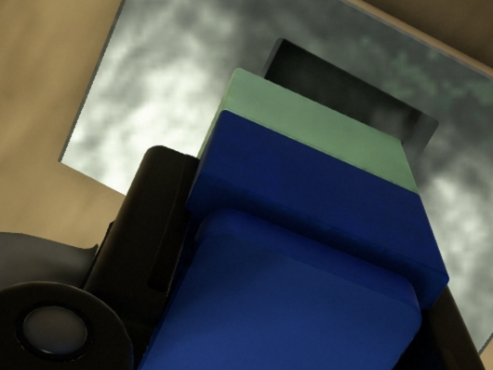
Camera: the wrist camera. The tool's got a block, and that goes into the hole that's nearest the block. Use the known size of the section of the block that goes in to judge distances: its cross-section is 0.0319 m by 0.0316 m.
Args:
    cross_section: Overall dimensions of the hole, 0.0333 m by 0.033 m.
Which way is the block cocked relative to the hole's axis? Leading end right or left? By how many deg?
Left, 7°
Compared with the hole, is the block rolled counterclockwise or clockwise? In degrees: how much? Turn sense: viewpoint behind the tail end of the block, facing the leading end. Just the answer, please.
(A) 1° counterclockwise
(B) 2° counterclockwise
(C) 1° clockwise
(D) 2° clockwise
B
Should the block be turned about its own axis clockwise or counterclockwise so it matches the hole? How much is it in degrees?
Clockwise, 2°
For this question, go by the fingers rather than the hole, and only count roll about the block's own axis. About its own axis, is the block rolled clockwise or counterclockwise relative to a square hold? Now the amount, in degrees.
Clockwise, 1°
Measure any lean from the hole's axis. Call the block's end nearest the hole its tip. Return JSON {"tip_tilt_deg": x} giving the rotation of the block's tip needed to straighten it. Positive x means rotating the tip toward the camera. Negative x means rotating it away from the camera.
{"tip_tilt_deg": -5}
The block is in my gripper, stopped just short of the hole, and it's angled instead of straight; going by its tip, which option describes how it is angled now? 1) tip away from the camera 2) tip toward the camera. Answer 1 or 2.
2
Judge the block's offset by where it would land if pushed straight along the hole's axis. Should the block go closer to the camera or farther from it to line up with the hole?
Closer
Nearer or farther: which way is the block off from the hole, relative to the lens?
Farther
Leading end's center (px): (282, 179)
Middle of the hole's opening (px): (317, 156)
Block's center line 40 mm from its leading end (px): (277, 324)
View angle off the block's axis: 26°
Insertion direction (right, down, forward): [0.12, -0.29, 0.95]
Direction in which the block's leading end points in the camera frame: [0.02, -0.40, 0.91]
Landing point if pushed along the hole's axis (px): (286, 167)
